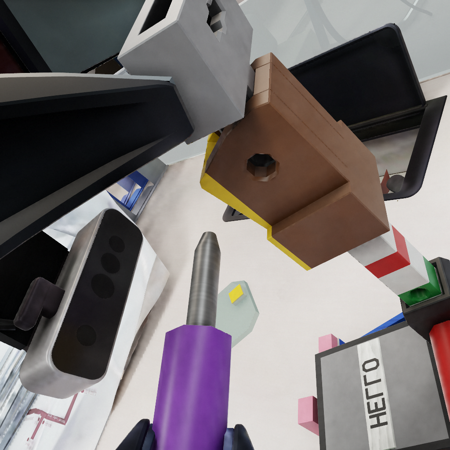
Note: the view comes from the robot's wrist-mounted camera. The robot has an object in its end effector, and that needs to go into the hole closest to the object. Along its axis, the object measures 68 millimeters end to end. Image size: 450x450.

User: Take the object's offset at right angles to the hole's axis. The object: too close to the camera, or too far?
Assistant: Too far

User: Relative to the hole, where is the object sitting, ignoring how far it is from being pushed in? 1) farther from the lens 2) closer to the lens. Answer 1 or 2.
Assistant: 1

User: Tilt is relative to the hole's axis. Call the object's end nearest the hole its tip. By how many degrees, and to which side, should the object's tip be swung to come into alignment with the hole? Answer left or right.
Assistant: 2 degrees, right

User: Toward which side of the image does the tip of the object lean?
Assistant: Left

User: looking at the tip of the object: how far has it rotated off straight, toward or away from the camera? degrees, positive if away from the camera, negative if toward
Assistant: -6°

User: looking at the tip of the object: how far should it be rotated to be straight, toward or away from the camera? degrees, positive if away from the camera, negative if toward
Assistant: +6°

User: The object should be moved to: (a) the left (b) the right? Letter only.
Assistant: b

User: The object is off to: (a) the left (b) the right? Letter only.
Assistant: a

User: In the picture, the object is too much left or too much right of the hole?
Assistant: Too much left
